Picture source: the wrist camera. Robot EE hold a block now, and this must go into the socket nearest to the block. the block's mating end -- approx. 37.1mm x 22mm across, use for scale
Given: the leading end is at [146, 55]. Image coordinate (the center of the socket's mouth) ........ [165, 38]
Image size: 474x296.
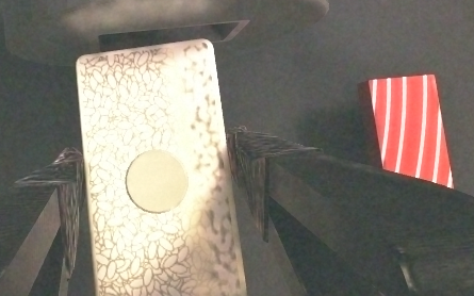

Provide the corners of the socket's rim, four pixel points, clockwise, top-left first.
[97, 35], [240, 21], [223, 40], [100, 52]
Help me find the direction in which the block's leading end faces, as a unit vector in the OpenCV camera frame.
[-0.10, -0.97, 0.22]
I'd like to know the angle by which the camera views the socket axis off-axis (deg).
78.1°
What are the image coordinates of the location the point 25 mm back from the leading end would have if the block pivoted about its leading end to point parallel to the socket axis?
[155, 143]
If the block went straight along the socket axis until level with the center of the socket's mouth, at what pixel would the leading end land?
[144, 36]
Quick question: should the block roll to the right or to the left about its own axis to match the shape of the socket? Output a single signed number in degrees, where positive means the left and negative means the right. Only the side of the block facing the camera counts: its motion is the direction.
-9.4
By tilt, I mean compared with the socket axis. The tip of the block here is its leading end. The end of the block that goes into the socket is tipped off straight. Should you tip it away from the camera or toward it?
toward
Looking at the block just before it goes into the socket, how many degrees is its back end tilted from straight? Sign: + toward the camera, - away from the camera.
+5.0°
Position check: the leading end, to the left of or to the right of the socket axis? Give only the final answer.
left
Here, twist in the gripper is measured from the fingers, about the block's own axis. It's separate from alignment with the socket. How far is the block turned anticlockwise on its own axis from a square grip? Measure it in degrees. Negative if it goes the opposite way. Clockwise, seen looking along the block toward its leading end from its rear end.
7.5
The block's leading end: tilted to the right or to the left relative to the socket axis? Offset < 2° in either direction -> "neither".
neither
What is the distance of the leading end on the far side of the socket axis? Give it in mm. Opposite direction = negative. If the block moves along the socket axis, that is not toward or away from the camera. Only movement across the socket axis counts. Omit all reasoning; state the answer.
-5.5
